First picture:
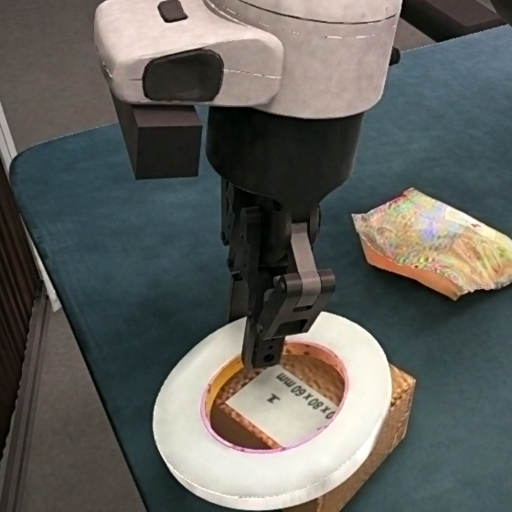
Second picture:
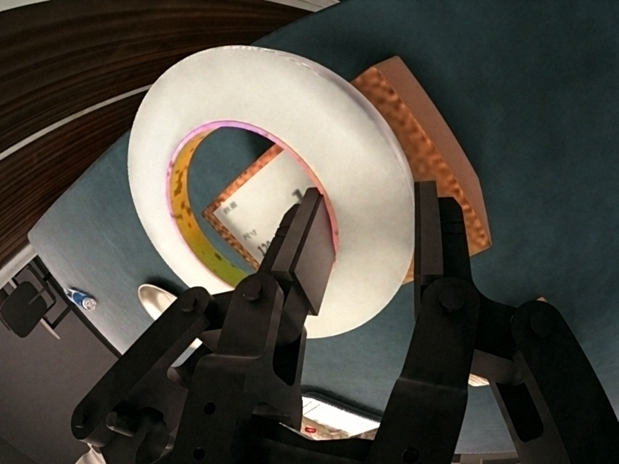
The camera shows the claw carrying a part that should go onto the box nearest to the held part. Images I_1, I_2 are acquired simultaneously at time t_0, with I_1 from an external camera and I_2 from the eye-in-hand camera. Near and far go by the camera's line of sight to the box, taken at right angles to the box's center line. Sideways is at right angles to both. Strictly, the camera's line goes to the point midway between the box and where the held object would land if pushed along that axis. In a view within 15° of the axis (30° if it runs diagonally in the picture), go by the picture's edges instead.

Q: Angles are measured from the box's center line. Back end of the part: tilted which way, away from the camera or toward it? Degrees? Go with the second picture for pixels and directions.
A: Toward the camera, 4°
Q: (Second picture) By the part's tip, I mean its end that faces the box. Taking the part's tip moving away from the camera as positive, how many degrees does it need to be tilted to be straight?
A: -4°
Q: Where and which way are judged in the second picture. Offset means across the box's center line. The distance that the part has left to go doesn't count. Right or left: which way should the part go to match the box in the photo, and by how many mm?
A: Right, 28.0 mm
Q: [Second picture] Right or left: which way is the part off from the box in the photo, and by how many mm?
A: Left, 28.0 mm
